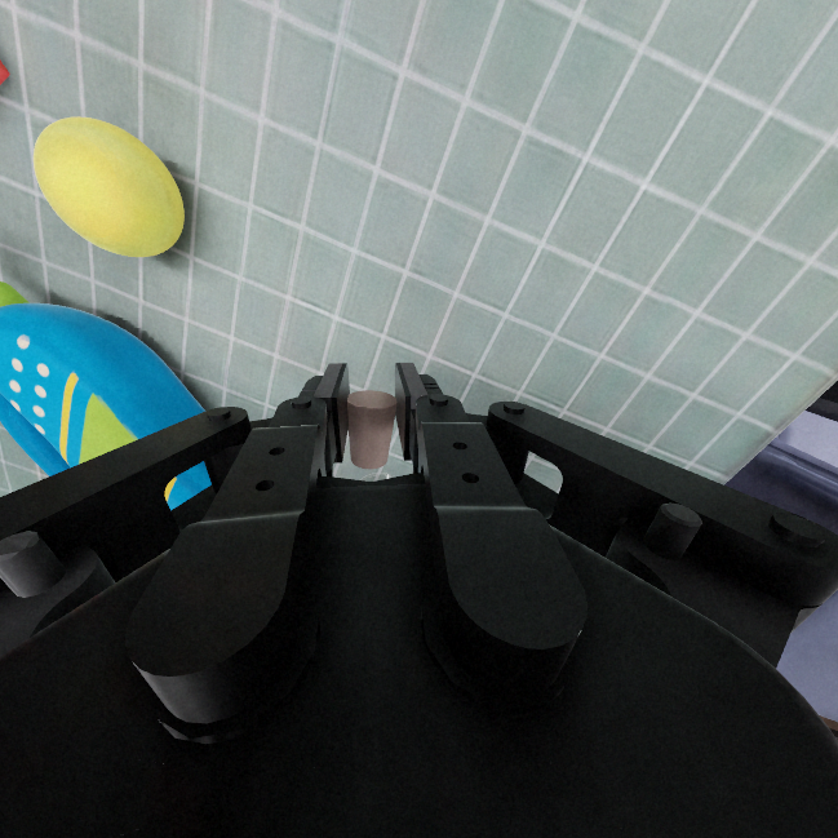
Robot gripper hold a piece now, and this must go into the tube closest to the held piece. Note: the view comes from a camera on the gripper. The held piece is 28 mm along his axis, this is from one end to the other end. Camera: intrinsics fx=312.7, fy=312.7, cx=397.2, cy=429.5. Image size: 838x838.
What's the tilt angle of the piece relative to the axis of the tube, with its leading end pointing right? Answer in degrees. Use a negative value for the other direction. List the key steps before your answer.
Leading end at (369, 459)
20 mm back along its center line: (371, 416)
If it were straight, that would be at (366, 416)
The difference has a component of 4.1 px right
At about 2.56 px/mm, that's 4.1 / 2.56 = 1.6 mm
Its back end leans asin(1.6 / 20) = 5° that way, so its leading end points left
So: -5
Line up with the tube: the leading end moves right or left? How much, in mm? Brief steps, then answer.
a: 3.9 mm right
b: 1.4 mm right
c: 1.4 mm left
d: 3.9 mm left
Leading end at (369, 459), tube at (379, 483)
Gap along the axis ≈ 16.1 mm
Pushed straight in, it lands at (370, 491)
Its miss has a component of 8.6 px left
Scale that way ≈ 2.23 px/mm
Offset = 8.6 / 2.23 = 3.9 mm
So: a
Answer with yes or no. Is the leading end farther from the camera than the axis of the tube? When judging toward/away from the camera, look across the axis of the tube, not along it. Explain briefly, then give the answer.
Leading end at (369, 459), tube at (379, 483)
Gap along the axis ≈ 16.1 mm
Pushed straight in, it lands at (370, 491)
Its miss has a component of 6.7 px closer to the camera
Scale that way ≈ 1.32 px/mm
Offset = 6.7 / 1.32 = 5.1 mm
So: No
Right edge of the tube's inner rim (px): (397, 482)
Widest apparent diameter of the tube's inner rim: 37 px
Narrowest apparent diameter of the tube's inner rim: 22 px
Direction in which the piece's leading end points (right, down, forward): [-0.08, 0.90, 0.44]
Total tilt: 5 degrees
